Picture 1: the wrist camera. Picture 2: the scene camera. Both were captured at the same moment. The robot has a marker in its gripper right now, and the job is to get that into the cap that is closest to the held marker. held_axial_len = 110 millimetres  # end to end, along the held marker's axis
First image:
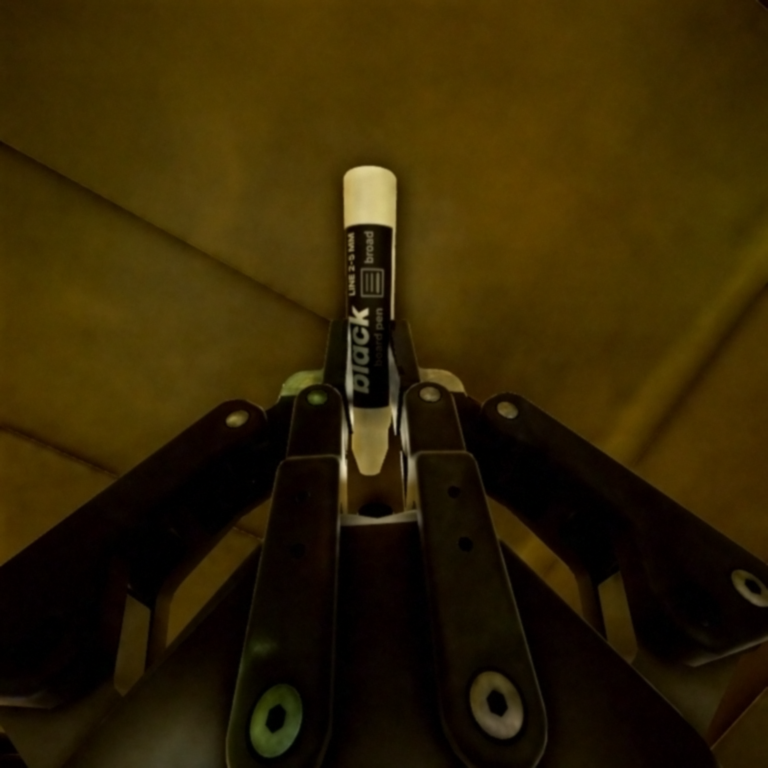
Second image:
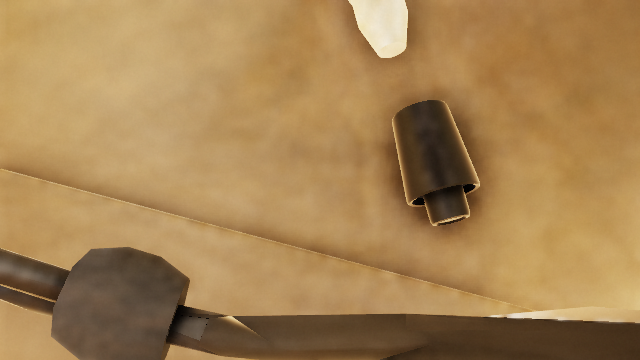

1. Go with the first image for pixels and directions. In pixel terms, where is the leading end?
[369, 470]

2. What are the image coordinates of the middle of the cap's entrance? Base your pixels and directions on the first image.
[375, 512]

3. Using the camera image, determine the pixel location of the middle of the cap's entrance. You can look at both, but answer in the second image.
[419, 113]

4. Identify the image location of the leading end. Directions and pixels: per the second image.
[392, 50]

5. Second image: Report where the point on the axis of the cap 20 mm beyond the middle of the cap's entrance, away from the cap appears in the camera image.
[400, 49]

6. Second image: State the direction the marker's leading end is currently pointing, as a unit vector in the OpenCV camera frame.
[0.22, 0.94, -0.27]

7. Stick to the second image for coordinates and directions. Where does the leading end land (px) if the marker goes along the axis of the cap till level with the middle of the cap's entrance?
[410, 113]

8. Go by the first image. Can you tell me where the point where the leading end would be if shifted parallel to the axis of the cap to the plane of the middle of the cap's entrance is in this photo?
[369, 514]

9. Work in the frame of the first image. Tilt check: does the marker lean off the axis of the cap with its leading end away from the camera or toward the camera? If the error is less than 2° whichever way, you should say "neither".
neither

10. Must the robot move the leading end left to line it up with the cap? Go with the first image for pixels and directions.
No

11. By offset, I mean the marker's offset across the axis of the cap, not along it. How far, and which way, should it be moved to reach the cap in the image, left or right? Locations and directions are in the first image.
2.4 mm right

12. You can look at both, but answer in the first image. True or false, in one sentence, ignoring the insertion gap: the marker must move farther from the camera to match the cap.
True, it must move farther from the camera.

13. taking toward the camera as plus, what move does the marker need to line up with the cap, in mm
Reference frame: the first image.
-1.8 mm

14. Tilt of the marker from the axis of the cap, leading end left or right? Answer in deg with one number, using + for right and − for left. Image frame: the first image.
0
